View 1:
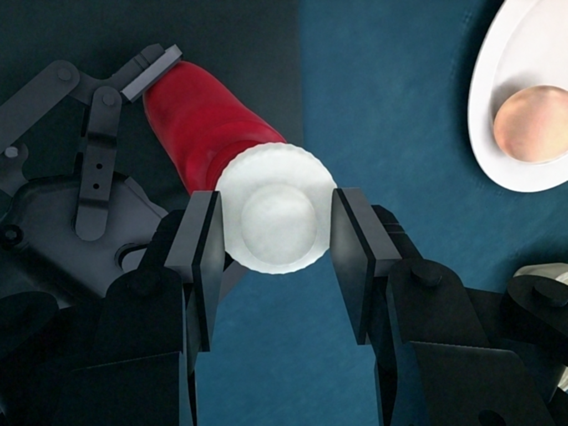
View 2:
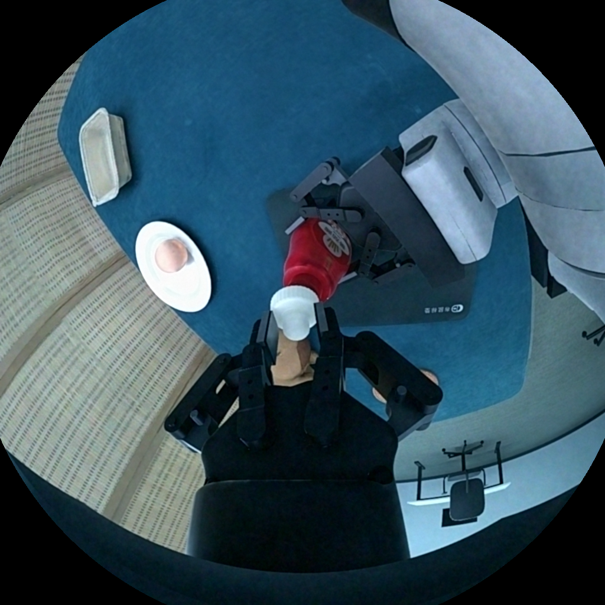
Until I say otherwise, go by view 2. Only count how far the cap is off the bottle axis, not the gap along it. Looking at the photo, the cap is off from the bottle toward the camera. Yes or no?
No

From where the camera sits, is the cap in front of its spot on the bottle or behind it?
behind

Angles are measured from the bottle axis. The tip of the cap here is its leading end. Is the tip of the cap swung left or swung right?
It's swung left.

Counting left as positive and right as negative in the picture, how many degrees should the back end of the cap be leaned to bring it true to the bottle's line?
18°

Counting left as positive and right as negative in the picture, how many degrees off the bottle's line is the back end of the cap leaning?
-18°

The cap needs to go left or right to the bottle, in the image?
Right

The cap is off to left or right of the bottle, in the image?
Left
